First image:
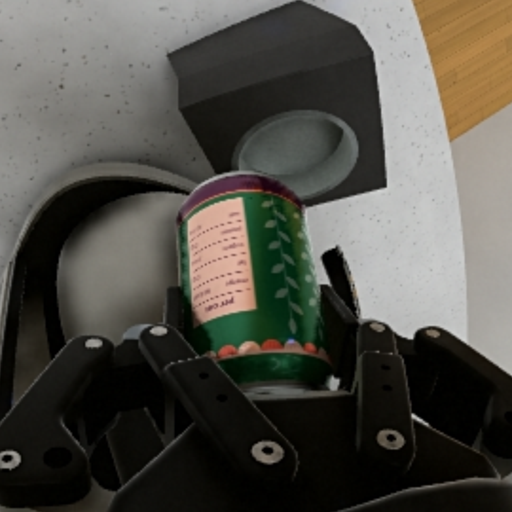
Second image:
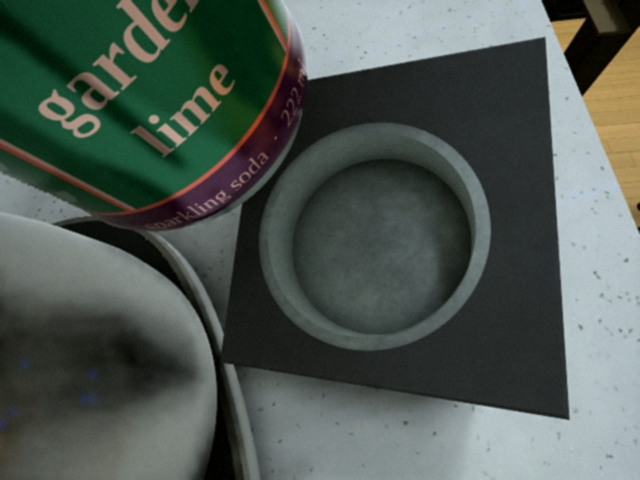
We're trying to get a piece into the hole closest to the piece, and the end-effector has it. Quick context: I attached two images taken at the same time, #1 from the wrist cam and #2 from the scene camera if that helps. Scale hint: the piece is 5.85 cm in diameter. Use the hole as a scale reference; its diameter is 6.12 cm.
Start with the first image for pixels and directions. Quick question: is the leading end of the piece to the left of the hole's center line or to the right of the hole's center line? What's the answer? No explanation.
Left
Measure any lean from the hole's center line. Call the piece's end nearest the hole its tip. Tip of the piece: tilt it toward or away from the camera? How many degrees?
Toward, 5°
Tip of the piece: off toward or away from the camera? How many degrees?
Away, 5°
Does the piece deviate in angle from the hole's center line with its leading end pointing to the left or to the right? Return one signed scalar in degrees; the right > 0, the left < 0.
-1
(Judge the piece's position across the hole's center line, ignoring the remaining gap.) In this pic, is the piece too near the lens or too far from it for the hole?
Too near
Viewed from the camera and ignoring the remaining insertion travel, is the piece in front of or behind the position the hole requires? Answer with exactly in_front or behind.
in_front
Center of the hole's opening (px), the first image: [296, 160]
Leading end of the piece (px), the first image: [239, 212]
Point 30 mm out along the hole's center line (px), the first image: [307, 204]
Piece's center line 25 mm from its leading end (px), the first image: [244, 256]
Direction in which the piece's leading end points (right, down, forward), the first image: [0.00, -0.80, 0.61]
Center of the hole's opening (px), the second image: [360, 228]
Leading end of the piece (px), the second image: [202, 125]
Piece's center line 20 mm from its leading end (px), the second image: [133, 58]
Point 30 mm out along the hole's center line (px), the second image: [327, 192]
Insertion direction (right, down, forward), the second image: [0.35, 0.22, 0.91]
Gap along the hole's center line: 36.6 mm
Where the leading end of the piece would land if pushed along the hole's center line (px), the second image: [275, 183]
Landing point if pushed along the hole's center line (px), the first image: [232, 156]
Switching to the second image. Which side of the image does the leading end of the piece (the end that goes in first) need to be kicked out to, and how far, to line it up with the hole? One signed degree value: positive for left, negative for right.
-2°
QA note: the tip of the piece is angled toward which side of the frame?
Left
